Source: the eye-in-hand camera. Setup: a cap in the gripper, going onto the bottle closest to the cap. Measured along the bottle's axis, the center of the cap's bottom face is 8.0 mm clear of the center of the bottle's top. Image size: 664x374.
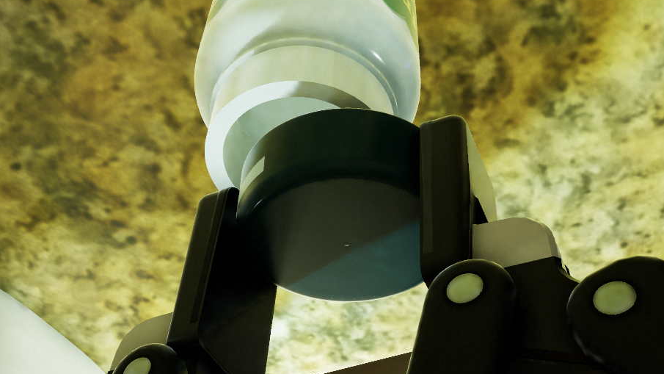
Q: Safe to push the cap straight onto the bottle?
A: Not yet. Tilt the cap's back end 8° towards the camera, pivoting on its leading end. Move the cap 9.5 mm left and 1.5 mm away from the camera. Then push it straight on.
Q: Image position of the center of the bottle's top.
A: (299, 161)
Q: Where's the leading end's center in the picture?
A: (346, 184)
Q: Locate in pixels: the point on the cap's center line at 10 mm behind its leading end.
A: (346, 224)
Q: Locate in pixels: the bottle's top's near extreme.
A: (302, 80)
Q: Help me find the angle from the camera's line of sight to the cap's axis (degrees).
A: 48°
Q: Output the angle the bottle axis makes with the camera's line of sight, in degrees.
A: 39°
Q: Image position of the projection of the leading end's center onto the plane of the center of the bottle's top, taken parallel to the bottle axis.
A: (347, 158)
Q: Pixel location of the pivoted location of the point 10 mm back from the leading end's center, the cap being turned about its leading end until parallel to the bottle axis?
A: (345, 219)
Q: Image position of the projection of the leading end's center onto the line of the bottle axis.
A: (297, 187)
